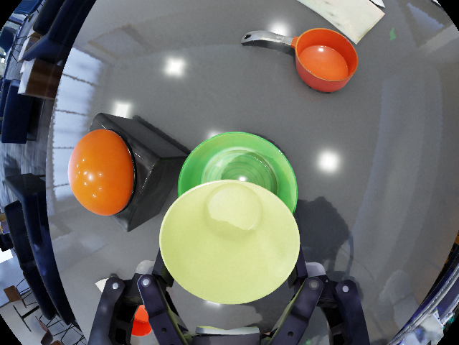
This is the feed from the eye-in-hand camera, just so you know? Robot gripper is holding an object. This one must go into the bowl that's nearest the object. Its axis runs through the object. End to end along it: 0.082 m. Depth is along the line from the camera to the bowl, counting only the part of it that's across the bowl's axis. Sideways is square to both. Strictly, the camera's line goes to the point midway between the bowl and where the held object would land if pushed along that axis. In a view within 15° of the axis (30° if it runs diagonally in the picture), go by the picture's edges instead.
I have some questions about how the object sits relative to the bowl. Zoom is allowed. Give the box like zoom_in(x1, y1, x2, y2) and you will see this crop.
zoom_in(150, 10, 430, 290)
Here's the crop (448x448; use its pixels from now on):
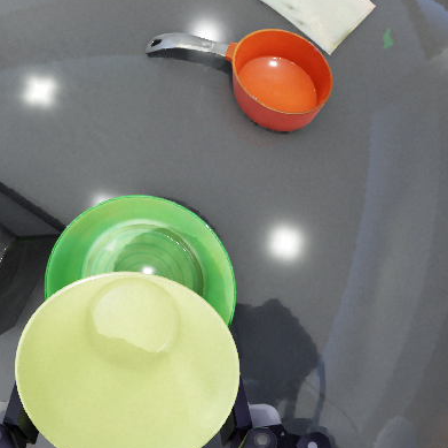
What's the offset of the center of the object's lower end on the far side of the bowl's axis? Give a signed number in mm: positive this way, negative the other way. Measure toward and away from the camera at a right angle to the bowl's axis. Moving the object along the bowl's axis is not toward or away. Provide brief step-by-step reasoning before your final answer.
Leading end at (132, 323), bowl at (136, 295)
Gap along the axis ≈ 4.0 mm
Pushed straight in, it lands at (133, 321)
Its miss has a component of 24.2 px farther from the camera
Scale that way ≈ 1.59 px/mm
Offset = 24.2 / 1.59 = 15.2 mm
So: 15.2
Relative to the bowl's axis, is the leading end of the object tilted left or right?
Left
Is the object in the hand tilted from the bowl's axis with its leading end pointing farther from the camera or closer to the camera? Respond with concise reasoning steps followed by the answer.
Leading end at (132, 323)
50 mm back along its center line: (129, 353)
If it were straight, that would be at (115, 356)
The difference has a component of 8.6 px closer to the camera
At about 2.05 px/mm, that's 8.6 / 2.05 = 4.2 mm
Its tail end leans asin(4.2 / 50) = 5° that way, so its leading end points farther from the camera
So: Farther
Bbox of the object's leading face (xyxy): [88, 278, 176, 363]
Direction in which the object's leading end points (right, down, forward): [0.04, -0.06, 1.00]
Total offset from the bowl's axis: 16.2 mm
